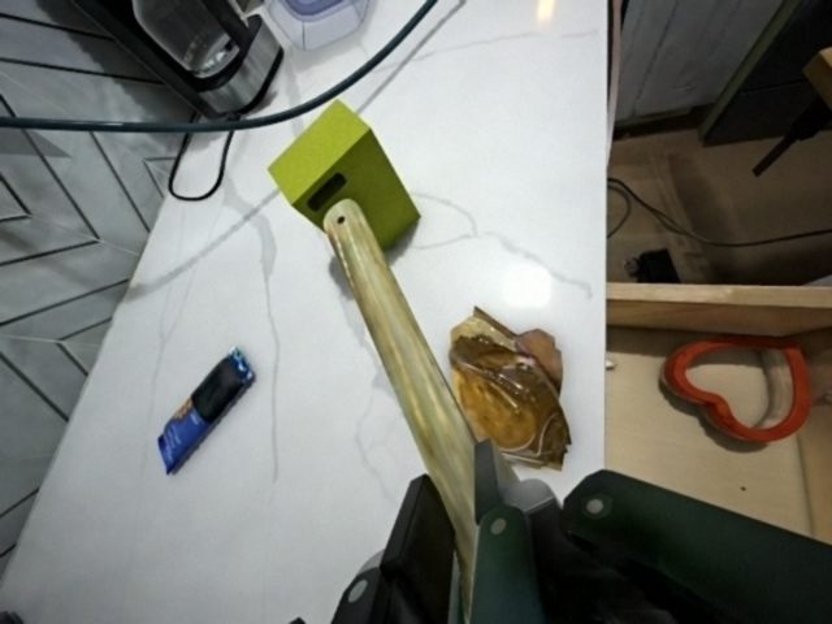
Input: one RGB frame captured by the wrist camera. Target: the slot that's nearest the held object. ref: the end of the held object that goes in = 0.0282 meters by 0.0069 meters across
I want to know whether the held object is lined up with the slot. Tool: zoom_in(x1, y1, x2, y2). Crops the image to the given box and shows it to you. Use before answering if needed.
zoom_in(260, 140, 450, 330)
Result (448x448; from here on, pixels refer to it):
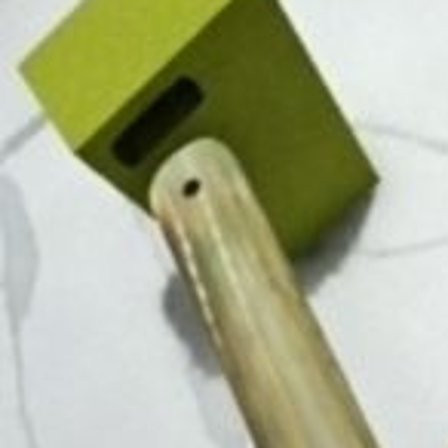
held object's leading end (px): (180, 157)
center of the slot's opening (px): (157, 122)
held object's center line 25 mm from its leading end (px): (206, 211)
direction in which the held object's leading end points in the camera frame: [-0.42, -0.78, 0.47]
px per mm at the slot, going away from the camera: 3.1
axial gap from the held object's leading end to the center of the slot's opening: 12 mm
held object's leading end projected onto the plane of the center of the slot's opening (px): (163, 135)

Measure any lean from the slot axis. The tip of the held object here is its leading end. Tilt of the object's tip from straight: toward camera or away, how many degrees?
Away, 3°

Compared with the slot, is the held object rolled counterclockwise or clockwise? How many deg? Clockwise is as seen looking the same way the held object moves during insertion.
1° counterclockwise

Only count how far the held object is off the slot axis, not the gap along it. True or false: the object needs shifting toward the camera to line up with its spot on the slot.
True
